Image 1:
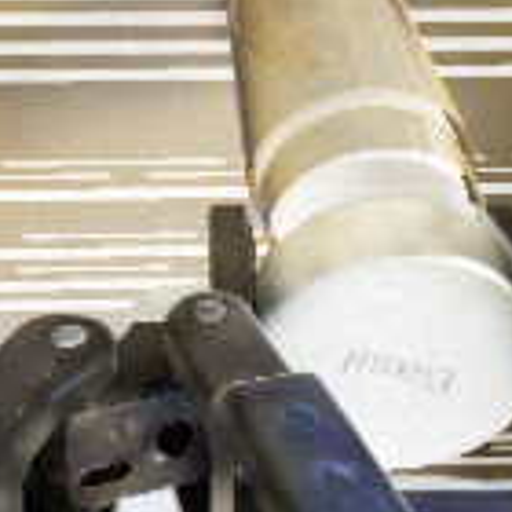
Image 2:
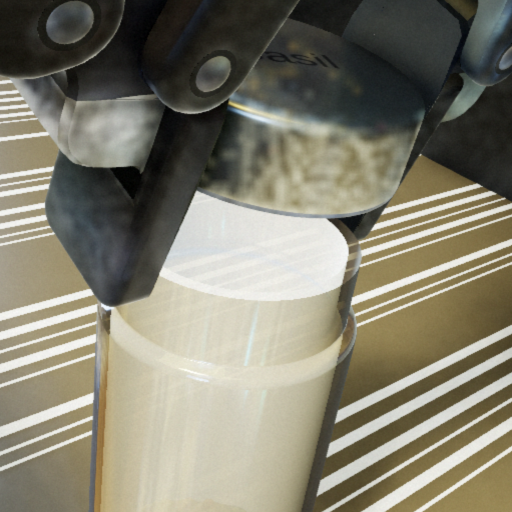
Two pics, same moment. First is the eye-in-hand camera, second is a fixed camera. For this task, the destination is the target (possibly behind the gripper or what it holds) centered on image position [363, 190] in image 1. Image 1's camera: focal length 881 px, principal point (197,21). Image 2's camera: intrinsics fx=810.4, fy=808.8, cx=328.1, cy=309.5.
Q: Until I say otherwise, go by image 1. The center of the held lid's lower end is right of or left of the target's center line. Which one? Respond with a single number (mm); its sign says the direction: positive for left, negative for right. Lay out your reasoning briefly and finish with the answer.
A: Leading end at (381,305), target at (363,190)
Gap along the axis ≈ 27.0 mm
Pushed straight on, it lands at (351,194)
Its miss has a component of 12.6 px left
Scale that way ≈ 5.3 px/mm
Offset = 12.6 / 5.3 = 2.4 mm
Answer: +2.4

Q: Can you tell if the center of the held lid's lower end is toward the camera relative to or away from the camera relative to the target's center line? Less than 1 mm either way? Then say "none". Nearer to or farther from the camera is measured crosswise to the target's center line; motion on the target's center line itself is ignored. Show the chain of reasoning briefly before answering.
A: Image 1: leading end at (381,305), target at (363,190)
Image 2: leading end at (261,143), target at (232,296)
Let g be the gap along the axis, d the offset away from image 1's camera, and s the offset to the right in image 1
s ≈ -2.4 mm
In image 1 it looks 18.5 mm out along the axis: 0.68 g + 0.73 d + 0.01 s = 18.5
In image 2 it looks 1.0 mm across the axis (right is positive): -0.87 d - 0.49 s = 1.0
Solving: g = 27.0 mm, d = 0.2 mm
Answer: none

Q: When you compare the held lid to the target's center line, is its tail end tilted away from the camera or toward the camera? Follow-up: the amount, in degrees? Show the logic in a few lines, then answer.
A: If it were straight, the held lid would be seen about 50° from end-on
It's seen about 44° from end-on
Its tail end leans 50 - 44 = 6° toward the camera, so its leading end points away from the camera
Answer: 6° toward
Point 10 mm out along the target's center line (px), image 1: (374,227)
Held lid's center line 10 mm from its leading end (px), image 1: (393,351)
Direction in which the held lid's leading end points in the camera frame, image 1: [0.00, -0.42, 0.91]
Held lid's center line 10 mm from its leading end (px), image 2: (277,82)
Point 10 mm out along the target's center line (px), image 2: (240,245)
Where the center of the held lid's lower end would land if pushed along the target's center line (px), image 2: (239,290)
